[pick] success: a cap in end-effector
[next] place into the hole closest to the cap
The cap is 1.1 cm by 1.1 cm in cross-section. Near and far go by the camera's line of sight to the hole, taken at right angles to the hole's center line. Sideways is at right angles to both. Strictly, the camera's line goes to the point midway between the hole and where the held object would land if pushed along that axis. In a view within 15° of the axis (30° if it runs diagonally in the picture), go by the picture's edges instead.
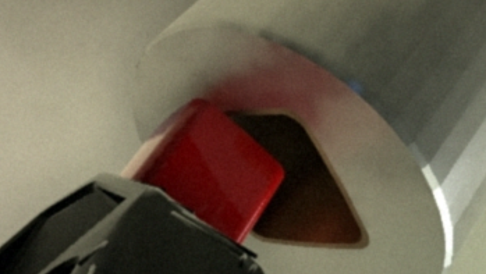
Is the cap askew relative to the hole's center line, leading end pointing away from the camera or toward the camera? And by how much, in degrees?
2 degrees toward
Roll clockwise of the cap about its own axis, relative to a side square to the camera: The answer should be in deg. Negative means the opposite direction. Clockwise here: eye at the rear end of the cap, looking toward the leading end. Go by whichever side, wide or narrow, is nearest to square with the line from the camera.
11
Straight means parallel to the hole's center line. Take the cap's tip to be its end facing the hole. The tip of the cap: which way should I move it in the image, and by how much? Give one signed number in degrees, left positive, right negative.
-6°
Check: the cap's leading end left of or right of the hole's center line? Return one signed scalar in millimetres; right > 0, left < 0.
-5.5
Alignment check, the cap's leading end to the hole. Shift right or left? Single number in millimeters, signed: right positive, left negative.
5.5
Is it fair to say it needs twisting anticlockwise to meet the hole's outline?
No
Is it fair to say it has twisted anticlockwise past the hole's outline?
Yes
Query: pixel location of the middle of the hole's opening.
[273, 180]
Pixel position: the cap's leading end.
[218, 150]
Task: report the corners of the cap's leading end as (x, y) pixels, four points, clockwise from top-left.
[150, 130], [199, 89], [293, 173], [234, 204]
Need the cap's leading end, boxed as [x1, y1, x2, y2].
[150, 89, 293, 204]
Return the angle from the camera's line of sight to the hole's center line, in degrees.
56
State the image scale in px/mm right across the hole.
11.1
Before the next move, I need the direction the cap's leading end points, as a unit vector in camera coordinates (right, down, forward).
[0.52, -0.64, 0.57]
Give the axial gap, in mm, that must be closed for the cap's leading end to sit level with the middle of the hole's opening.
1.2 mm
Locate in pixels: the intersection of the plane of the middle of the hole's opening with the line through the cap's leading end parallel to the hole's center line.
[226, 142]
